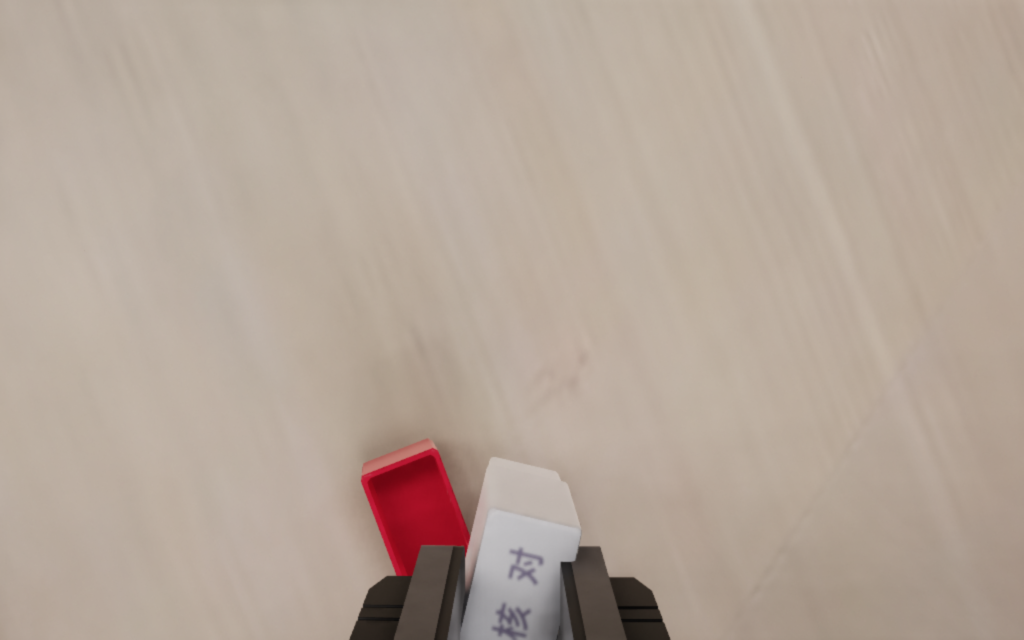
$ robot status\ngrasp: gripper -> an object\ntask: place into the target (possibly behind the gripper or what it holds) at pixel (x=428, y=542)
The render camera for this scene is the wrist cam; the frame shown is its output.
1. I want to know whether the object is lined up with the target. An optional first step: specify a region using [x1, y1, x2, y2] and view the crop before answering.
[280, 150, 770, 640]
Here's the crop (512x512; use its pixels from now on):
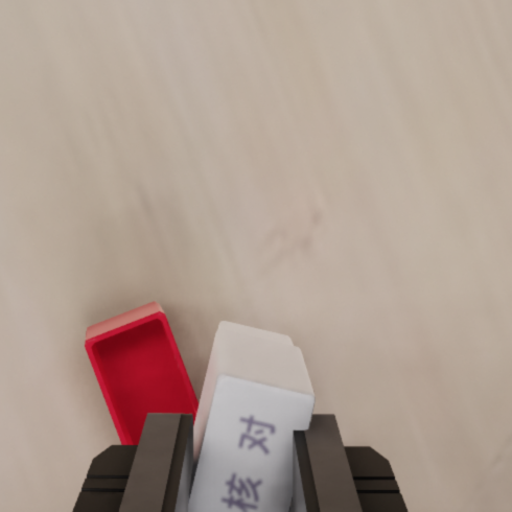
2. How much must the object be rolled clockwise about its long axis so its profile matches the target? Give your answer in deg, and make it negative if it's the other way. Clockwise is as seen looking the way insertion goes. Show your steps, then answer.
Across its leading end, its midline runs from (200, 402) to (272, 419)
Matched to the target, that would run from (201, 423) to (270, 397)
So it's rolled about 34° clockwise
So: -34
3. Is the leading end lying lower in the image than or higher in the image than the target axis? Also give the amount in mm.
Higher, 0.2 mm
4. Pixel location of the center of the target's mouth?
(155, 409)
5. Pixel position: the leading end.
(236, 410)
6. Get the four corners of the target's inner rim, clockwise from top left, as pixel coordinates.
(88, 344), (160, 315), (220, 474), (149, 504)
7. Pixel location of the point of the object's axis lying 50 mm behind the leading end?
(239, 477)
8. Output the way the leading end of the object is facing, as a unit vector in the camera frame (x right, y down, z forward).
[-0.01, 0.03, 1.00]
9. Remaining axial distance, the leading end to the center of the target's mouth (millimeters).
Can't tell exactly when looking along the axis: about 0 to 19 mm. A side view would help.
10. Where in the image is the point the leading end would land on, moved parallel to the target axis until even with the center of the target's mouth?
(233, 406)
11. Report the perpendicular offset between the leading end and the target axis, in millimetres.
16.3 mm
